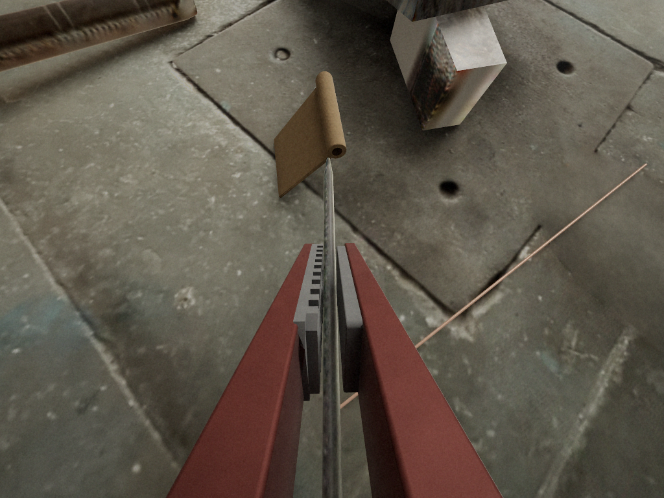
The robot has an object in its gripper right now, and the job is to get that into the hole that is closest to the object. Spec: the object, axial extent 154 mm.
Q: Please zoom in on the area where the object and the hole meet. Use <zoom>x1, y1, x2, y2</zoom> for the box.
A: <zoom>280, 120, 380, 220</zoom>
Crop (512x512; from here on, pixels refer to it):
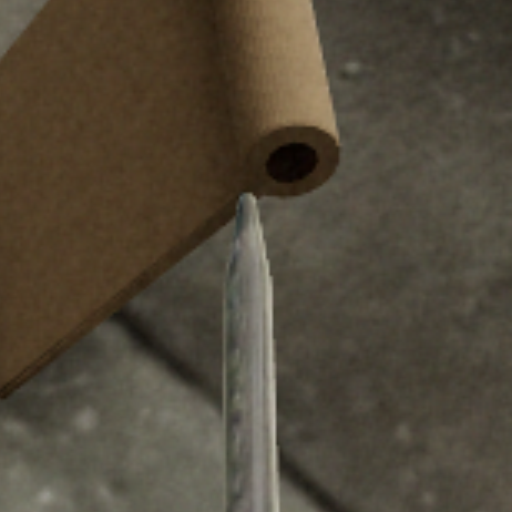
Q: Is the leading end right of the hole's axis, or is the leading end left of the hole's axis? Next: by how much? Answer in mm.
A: left, 6 mm
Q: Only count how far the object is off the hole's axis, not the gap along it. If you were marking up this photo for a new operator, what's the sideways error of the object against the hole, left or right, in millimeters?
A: Left, 6 mm
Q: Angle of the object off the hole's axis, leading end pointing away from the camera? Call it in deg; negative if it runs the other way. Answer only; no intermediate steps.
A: 15
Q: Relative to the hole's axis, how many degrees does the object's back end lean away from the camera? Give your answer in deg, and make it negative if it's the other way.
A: -15
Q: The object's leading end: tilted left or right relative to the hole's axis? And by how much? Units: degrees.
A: right, 5°
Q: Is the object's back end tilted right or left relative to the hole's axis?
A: left
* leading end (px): (246, 200)
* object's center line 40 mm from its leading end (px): (250, 465)
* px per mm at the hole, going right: 8.5
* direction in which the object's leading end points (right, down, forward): [-0.02, -0.88, 0.48]
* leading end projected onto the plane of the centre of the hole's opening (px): (241, 169)
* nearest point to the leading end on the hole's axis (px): (297, 193)
